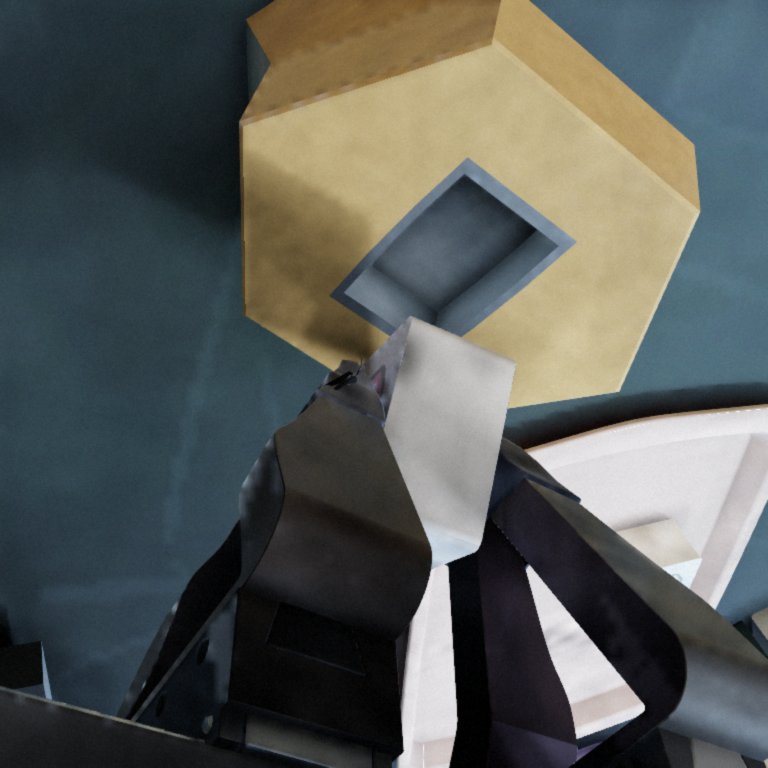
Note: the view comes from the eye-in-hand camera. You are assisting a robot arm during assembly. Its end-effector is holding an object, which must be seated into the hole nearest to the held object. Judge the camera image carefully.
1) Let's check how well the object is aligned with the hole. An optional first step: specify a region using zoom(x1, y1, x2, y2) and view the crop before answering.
zoom(260, 110, 690, 540)
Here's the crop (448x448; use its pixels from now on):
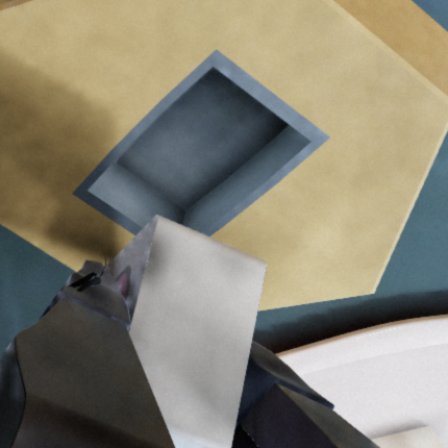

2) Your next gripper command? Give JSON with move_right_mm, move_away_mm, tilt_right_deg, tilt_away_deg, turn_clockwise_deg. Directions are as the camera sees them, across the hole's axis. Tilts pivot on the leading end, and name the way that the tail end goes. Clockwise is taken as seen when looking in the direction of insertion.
{"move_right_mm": 0.0, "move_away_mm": -14.8, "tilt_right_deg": 1, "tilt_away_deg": -16, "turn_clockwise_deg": 10}

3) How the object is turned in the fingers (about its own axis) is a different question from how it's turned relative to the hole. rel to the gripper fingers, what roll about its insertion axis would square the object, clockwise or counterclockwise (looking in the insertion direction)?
clockwise

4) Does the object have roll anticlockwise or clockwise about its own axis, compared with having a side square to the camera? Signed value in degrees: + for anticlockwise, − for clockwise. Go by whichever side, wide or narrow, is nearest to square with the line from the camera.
-18
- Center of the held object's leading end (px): [170, 272]
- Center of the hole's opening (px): [193, 167]
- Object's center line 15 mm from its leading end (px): [153, 344]
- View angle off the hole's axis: 40 degrees
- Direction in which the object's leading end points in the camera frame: [0.23, -0.87, 0.44]
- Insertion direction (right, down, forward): [0.18, -0.72, 0.67]
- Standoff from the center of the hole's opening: 13.4 mm
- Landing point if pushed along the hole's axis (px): [181, 224]
